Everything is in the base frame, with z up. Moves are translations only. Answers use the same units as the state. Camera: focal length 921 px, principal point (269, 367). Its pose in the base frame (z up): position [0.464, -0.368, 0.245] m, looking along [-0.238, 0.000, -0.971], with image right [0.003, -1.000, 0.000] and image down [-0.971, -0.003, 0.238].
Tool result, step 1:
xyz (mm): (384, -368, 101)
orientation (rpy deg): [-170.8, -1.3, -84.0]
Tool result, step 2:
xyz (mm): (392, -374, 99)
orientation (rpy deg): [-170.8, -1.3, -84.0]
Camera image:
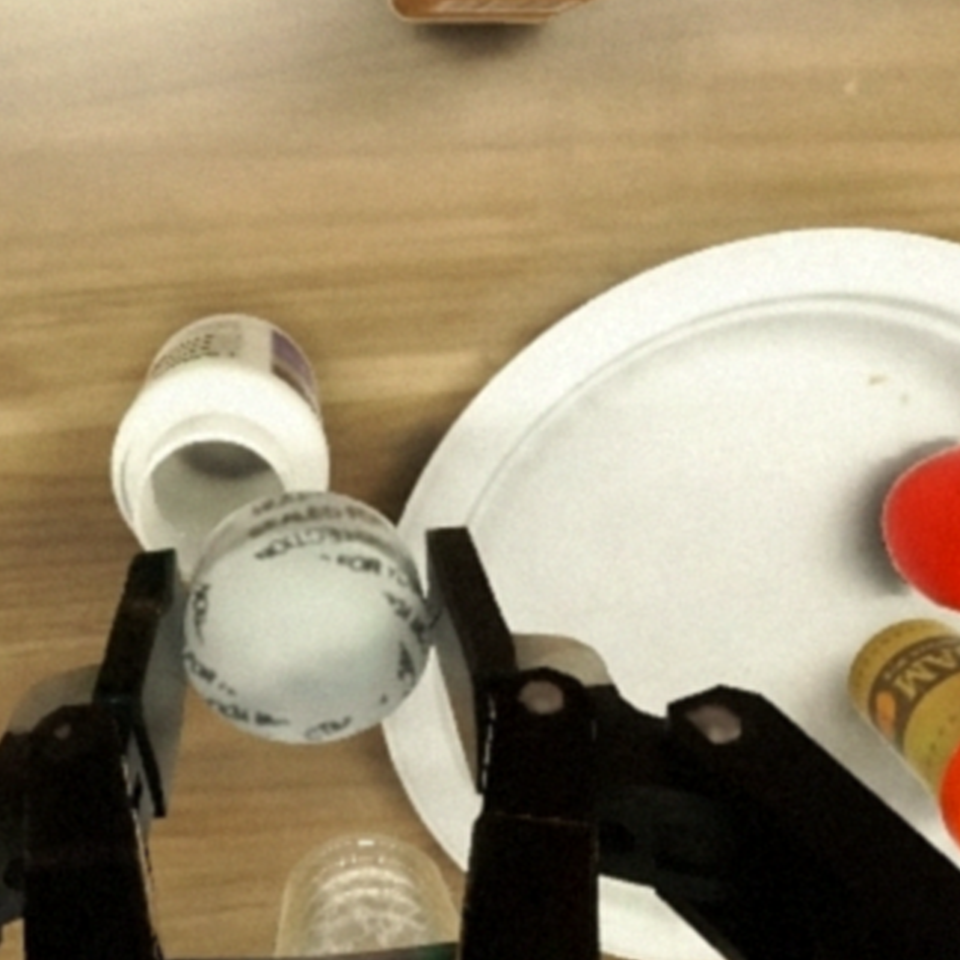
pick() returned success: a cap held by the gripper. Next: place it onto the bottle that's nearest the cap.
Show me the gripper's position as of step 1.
(384, -368, 101)
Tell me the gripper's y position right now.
-374
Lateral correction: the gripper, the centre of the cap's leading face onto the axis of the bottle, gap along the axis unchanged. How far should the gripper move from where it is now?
(7, 16, 0)
